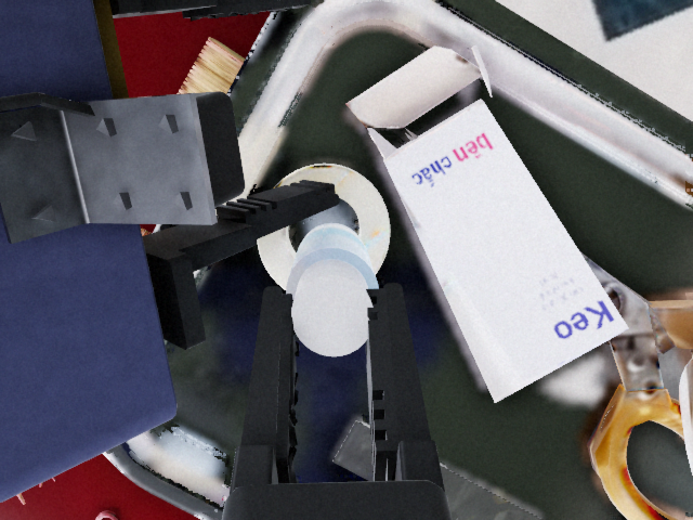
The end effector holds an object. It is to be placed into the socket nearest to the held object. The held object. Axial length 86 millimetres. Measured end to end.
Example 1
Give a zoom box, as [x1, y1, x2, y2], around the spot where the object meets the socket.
[240, 170, 420, 350]
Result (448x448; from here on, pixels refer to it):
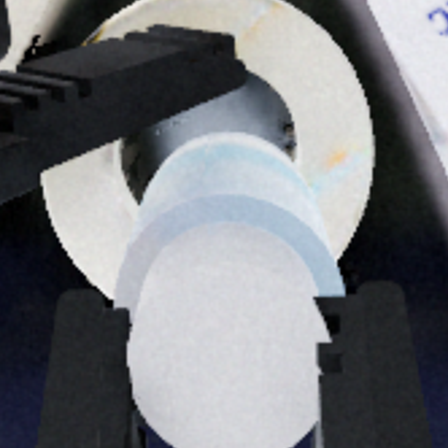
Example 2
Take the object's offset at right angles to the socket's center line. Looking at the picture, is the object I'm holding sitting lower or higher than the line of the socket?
lower
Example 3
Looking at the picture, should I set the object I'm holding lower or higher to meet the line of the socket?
higher
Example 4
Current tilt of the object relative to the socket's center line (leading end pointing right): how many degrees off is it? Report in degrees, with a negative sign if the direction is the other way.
+1
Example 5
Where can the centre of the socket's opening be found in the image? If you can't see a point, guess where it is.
[206, 158]
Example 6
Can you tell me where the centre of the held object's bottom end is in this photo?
[230, 214]
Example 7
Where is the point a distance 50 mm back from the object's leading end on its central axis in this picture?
[229, 284]
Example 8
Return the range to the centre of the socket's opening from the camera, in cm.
25.8 cm
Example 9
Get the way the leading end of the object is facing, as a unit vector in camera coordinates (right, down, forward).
[-0.02, -0.14, 0.99]
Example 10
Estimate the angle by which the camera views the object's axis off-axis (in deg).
8 degrees
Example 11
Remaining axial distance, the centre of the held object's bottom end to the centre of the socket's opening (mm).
Can't tell exactly when looking along the axis: probably 18 to 44 mm. A look from the side would settle it.
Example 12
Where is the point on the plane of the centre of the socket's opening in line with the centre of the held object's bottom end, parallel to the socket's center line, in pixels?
[228, 187]
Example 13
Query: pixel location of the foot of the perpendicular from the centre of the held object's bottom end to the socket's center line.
[205, 182]
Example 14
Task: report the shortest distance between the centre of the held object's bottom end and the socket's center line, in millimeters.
5.2 mm
